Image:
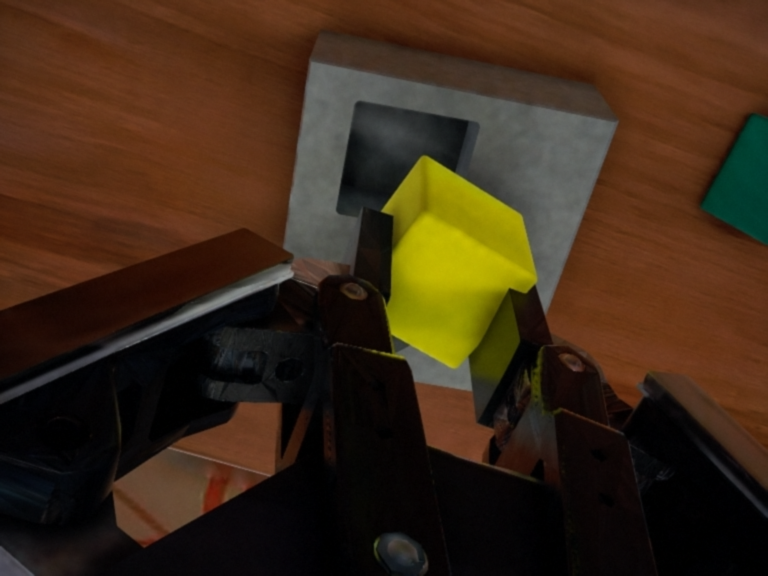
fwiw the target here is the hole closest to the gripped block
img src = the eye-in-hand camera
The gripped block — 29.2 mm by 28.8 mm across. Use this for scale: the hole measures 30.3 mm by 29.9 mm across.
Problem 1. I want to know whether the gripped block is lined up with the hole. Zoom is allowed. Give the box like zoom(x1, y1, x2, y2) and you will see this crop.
zoom(280, 0, 620, 340)
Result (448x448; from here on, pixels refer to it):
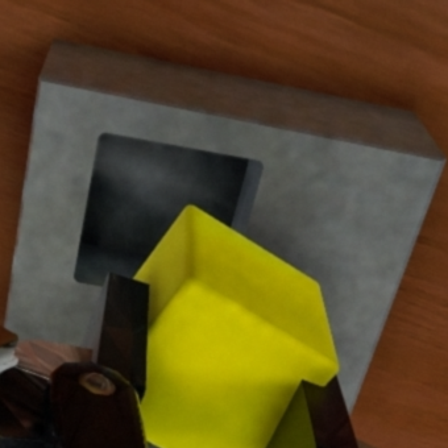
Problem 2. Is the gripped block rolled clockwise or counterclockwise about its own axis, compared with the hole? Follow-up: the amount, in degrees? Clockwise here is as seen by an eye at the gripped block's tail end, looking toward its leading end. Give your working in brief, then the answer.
Across its leading end, its midline runs from (143, 261) to (271, 340)
Matched to the hole, that would run from (132, 286) to (285, 316)
So it's rolled about 22° clockwise
=> clockwise, 22 deg
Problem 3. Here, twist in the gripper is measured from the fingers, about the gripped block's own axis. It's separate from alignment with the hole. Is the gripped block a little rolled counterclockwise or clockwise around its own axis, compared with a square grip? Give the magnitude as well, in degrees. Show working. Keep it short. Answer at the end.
Across its leading end, its midline runs from (143, 261) to (271, 340)
Square in the fingers, that would run from (135, 276) to (281, 326)
So it's rolled about 13° clockwise
=> clockwise, 13 deg
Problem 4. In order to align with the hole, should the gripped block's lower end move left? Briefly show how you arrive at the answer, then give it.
Leading end at (209, 301), hole at (165, 223)
Gap along the axis ≈ 8.9 mm
Pushed straight in, it lands at (207, 280)
Its miss has a component of 39.3 px right
Scale that way ≈ 5.34 px/mm
Offset = 39.3 / 5.34 = 7.4 mm
=> yes
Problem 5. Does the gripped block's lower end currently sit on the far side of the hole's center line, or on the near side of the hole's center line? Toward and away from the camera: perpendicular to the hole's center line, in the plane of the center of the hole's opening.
far side
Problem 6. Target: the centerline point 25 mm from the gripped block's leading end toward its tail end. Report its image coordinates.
(212, 374)
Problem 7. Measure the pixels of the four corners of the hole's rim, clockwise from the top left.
(99, 129), (265, 162), (224, 309), (72, 281)
